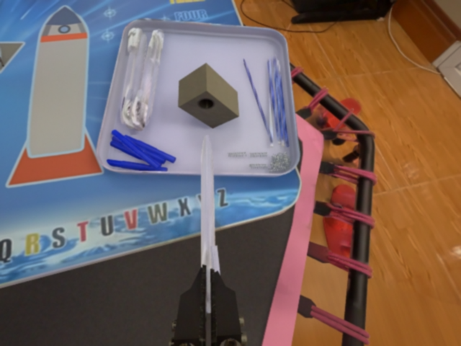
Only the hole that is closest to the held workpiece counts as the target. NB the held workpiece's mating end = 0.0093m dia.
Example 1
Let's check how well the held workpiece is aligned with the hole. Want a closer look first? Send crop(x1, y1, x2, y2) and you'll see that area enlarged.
crop(160, 80, 260, 180)
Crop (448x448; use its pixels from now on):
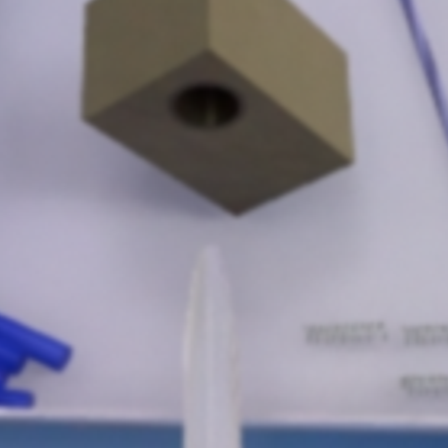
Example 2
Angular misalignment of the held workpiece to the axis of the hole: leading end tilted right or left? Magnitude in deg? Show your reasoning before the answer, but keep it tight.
Leading end at [210, 249]
30 mm back along its center line: [211, 400]
If it were straight, that would be at [212, 399]
The difference has a component of 0.9 px left
At about 5.72 px/mm, that's 0.9 / 5.72 = 0.2 mm
Its rear end leans asin(0.2 / 30) = 0° that way
Answer: 0°
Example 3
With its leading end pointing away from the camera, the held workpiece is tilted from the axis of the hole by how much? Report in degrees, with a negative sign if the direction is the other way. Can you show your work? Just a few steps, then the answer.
If it were straight, the held workpiece would be seen about 60° from end-on
It's seen about 61° from end-on
Its rear end leans 61 - 60 = 1° away from the camera, so its leading end points toward the camera
Answer: -1
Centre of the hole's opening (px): [207, 106]
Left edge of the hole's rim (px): [174, 106]
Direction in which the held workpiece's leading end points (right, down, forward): [-0.04, -0.94, 0.34]
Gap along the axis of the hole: 31.0 mm
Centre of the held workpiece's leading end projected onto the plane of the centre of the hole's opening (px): [207, 111]
